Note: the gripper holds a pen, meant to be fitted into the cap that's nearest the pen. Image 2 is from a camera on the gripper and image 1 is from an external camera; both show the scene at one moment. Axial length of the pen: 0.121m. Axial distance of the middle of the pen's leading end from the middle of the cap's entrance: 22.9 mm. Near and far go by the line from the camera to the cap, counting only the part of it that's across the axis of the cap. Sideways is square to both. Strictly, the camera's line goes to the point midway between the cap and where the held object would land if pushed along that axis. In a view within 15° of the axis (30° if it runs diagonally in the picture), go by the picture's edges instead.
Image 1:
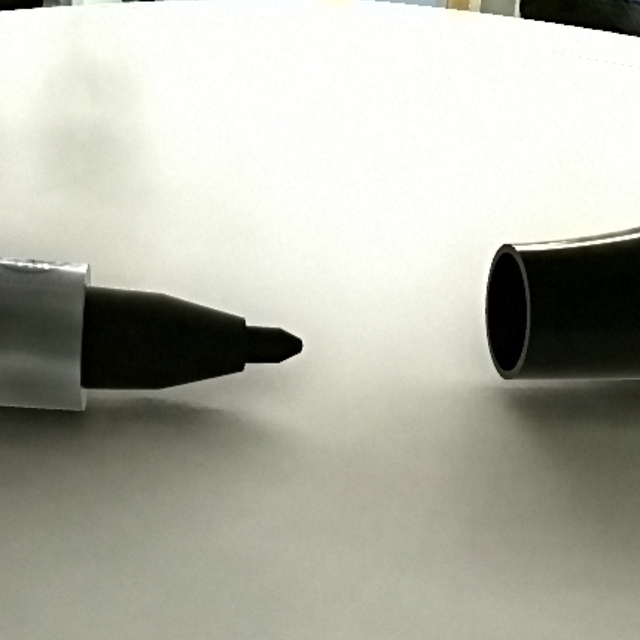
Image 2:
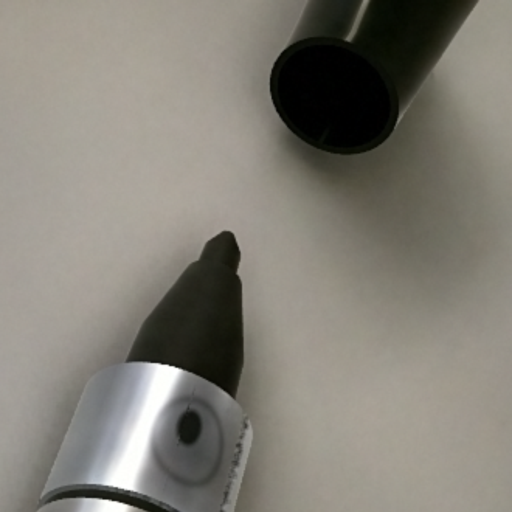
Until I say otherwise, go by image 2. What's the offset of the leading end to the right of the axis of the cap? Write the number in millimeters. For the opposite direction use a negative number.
-1
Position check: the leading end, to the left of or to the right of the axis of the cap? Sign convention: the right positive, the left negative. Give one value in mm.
-1
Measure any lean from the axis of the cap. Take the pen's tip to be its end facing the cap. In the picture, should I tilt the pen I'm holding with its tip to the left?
No
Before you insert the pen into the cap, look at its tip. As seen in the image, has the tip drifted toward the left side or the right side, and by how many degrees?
The left side, 10.8 degrees
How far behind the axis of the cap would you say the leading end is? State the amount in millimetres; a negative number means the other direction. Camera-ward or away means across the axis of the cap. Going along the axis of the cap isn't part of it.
4
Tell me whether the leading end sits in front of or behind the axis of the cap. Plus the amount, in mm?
behind, 4 mm
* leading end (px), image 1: [303, 345]
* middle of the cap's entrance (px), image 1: [506, 311]
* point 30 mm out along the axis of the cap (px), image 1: [238, 311]
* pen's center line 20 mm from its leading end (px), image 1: [120, 338]
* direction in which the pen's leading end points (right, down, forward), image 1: [0.94, 0.07, 0.34]
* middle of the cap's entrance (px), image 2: [332, 97]
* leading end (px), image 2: [228, 234]
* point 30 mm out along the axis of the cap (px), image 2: [225, 265]
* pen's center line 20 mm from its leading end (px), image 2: [177, 385]
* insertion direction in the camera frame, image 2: [0.43, -0.65, 0.63]
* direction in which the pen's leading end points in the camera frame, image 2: [0.25, -0.71, 0.65]
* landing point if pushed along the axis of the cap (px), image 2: [308, 112]
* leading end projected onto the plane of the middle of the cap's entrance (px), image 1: [501, 343]
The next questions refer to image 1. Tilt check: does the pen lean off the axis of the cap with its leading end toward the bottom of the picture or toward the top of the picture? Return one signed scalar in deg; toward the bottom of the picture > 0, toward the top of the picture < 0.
1.2
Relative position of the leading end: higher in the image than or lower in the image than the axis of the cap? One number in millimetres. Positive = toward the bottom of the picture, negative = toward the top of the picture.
4
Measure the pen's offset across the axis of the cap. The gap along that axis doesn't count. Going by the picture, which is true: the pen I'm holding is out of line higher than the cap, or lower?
lower
